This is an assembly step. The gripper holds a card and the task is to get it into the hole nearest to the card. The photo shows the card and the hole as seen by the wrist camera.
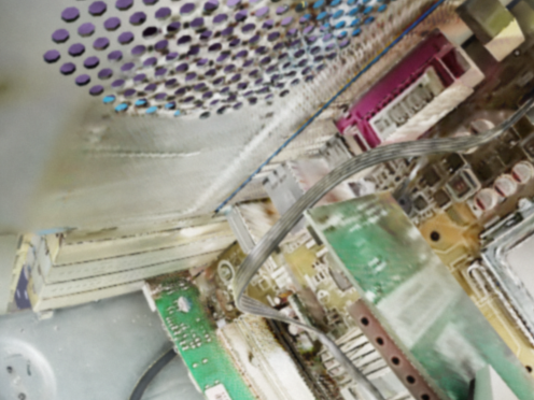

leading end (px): [343, 206]
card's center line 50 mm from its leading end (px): [445, 344]
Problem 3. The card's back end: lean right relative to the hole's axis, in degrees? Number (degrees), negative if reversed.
3
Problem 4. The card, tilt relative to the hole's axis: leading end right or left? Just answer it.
left
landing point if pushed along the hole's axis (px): [252, 51]
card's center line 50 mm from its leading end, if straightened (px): [438, 349]
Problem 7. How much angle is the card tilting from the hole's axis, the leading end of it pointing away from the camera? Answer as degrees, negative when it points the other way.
1
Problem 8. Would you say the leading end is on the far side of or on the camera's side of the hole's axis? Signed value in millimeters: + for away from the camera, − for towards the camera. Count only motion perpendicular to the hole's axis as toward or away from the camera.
16.1
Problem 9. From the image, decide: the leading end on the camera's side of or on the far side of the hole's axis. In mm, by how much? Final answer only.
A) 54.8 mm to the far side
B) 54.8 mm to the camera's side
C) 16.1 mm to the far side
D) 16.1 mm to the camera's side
C
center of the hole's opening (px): [196, 48]
